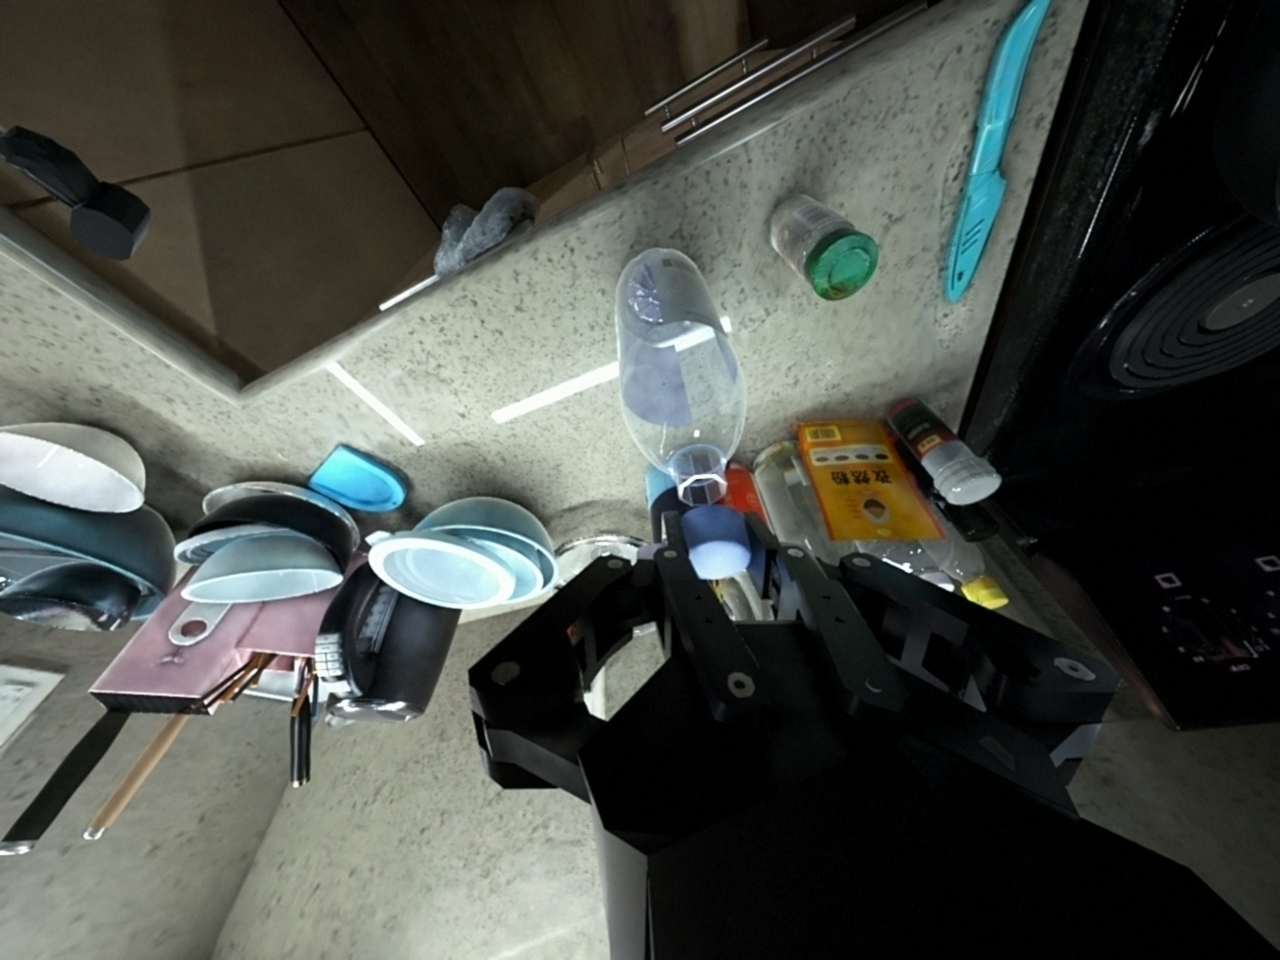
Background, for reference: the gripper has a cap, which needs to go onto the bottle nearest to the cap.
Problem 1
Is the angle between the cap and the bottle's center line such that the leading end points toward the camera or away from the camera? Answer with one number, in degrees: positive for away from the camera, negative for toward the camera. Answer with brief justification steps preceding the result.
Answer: If it were straight, the cap would be seen about 56° from end-on
It's seen about 52° from end-on
Its rear end leans 56 - 52 = 4° toward the camera, so its leading end points away from the camera
=> 4

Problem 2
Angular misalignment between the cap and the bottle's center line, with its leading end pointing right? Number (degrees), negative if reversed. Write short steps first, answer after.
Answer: Leading end at [710, 526]
10 mm back along its center line: [713, 544]
If it were straight, that would be at [714, 545]
The difference has a component of 0.9 px left
At about 2.34 px/mm, that's 0.9 / 2.34 = 0.4 mm
Its rear end leans asin(0.4 / 10) = 2° that way, so its leading end points right
=> 2

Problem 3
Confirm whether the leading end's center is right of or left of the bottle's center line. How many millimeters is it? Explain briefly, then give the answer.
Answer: Leading end at [710, 526], bottle at [702, 491]
Gap along the axis ≈ 22.3 mm
Pushed straight on, it lands at [701, 489]
Its miss has a component of 0.5 px left
Scale that way ≈ 2.05 px/mm
Offset = 0.5 / 2.05 = 0.2 mm
=> Left, 0.2 mm

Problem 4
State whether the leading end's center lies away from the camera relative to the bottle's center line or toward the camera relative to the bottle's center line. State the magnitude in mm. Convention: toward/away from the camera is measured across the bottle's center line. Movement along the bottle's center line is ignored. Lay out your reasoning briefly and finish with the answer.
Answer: Leading end at [710, 526], bottle at [702, 491]
Gap along the axis ≈ 22.3 mm
Pushed straight on, it lands at [701, 489]
Its miss has a component of 2.1 px toward the camera
Scale that way ≈ 1.29 px/mm
Offset = 2.1 / 1.29 = 1.6 mm
=> Toward, 1.6 mm

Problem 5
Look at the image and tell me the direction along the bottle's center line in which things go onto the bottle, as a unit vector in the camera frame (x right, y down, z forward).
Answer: [-0.05, -0.74, 0.67]

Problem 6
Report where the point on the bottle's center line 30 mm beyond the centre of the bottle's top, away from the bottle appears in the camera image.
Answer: [714, 543]

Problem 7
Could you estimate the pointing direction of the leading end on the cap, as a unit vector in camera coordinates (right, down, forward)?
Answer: [0.00, -0.69, 0.72]
